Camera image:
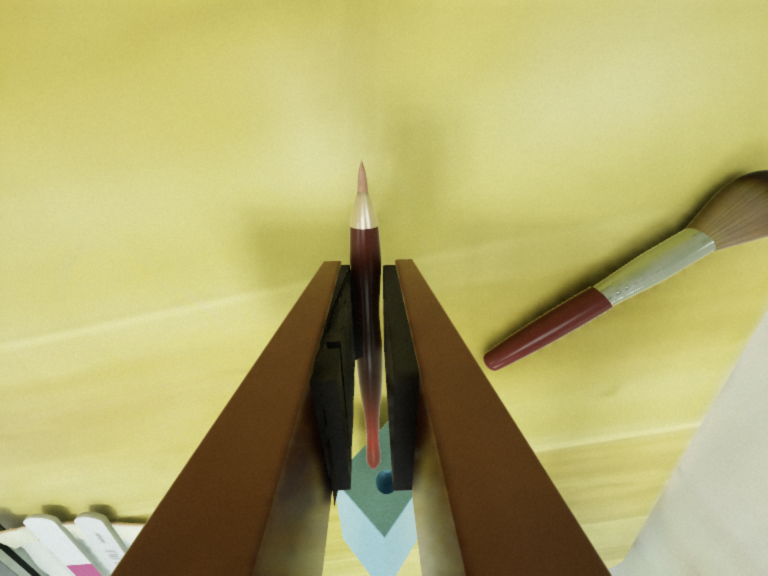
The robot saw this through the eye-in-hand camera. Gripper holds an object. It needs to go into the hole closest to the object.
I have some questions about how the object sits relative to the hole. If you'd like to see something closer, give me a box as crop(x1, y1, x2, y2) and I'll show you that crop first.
crop(290, 410, 430, 550)
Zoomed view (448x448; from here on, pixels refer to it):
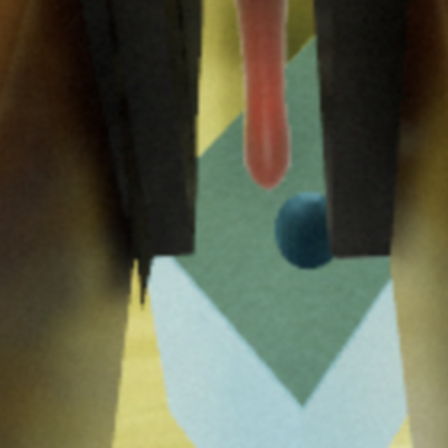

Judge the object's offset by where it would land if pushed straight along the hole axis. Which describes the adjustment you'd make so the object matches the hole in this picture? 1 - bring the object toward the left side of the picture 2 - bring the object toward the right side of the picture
2

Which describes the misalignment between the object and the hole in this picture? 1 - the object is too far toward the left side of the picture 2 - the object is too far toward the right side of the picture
1

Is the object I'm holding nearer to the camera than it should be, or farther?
It's nearer than it should be.

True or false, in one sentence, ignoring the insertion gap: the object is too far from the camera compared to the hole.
False, it is not too far from the camera.
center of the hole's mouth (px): (309,229)
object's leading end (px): (268,187)
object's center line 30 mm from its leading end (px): (262,33)
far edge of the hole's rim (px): (307,191)
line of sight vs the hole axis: 26 degrees
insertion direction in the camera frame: [0.00, 0.89, 0.46]
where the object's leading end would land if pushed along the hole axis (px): (271,265)
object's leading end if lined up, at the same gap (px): (309,150)
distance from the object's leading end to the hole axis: 6.7 mm
